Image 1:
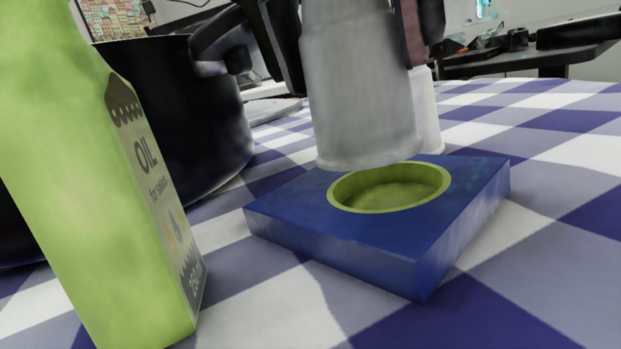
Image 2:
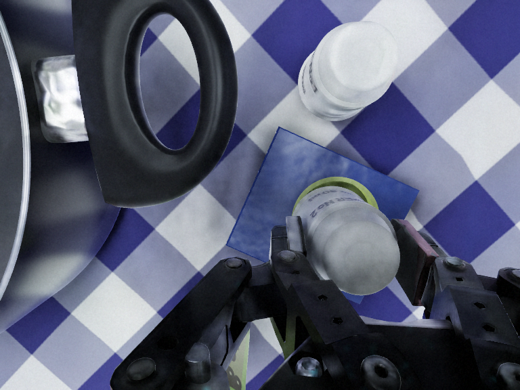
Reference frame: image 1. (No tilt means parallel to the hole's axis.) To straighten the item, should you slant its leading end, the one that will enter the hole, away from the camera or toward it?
away
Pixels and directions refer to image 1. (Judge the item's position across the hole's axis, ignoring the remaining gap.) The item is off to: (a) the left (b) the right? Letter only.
a
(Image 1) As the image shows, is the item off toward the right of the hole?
No
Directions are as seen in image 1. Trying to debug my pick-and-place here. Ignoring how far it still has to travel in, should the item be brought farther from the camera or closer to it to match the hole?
Closer
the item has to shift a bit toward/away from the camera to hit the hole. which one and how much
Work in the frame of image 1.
toward, 1.0 mm
